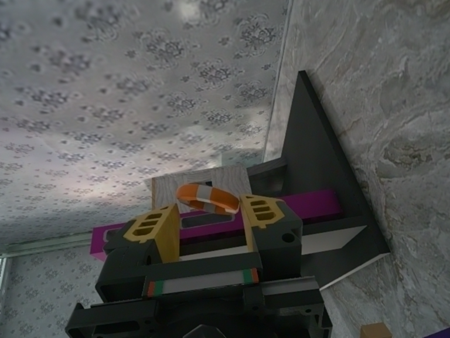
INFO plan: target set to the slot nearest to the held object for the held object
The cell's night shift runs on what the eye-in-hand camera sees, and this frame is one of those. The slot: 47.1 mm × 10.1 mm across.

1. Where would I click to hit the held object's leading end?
[211, 207]
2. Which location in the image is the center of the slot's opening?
[206, 219]
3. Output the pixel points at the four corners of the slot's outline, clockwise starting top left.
[181, 218], [231, 210], [232, 220], [181, 228]
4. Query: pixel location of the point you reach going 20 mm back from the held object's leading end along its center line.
[208, 201]
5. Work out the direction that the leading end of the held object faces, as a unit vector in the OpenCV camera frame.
[0.05, 0.36, 0.93]
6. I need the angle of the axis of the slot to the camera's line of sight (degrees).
23
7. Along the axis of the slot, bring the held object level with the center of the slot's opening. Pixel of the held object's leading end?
[215, 221]
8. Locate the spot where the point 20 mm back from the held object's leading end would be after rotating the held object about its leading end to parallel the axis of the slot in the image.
[208, 196]
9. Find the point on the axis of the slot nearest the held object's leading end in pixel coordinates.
[201, 204]
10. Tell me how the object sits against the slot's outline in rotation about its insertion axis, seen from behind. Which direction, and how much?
Clockwise, 21 degrees
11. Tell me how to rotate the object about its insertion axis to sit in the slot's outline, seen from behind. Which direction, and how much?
Counterclockwise, 21 degrees
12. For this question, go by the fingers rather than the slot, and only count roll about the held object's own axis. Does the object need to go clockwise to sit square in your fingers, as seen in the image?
No
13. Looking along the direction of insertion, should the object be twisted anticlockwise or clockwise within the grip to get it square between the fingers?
anticlockwise
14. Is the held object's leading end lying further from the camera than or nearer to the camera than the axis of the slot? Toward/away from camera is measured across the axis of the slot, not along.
nearer
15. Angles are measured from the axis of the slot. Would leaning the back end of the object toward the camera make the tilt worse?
Yes
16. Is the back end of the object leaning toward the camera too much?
Yes
